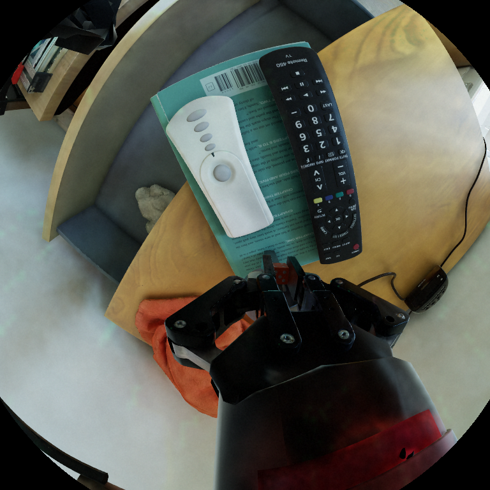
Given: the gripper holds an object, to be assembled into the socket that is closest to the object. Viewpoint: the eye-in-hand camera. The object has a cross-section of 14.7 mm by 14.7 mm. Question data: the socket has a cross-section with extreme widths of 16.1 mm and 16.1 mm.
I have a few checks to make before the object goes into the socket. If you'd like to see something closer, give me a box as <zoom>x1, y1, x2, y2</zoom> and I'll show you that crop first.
<zoom>230, 230, 330, 330</zoom>
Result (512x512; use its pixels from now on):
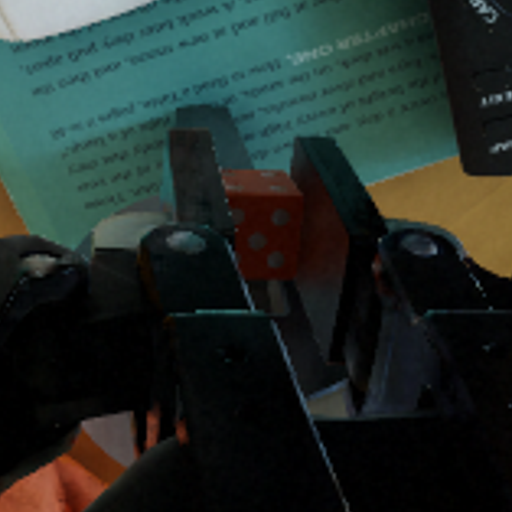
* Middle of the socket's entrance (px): (231, 282)
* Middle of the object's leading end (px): (244, 263)
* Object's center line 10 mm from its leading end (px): (250, 208)
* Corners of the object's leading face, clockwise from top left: (196, 246), (278, 248), (295, 281), (207, 279)
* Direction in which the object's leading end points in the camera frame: [-0.04, 0.98, 0.21]
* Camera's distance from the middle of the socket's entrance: 17.5 cm
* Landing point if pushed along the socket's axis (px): (243, 276)
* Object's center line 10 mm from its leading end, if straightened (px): (248, 216)
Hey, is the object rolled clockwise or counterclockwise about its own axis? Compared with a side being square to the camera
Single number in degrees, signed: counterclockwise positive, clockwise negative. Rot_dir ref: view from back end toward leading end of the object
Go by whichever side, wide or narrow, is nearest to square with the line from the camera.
11
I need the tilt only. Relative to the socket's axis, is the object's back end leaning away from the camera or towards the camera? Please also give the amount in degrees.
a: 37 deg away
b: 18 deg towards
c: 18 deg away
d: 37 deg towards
c
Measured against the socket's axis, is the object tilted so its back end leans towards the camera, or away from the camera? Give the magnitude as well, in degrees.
18 deg away
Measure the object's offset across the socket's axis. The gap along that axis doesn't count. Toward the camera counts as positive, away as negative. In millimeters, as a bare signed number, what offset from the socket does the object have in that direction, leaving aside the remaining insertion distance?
-2
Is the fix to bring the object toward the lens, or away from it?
Toward the lens, 2 mm.
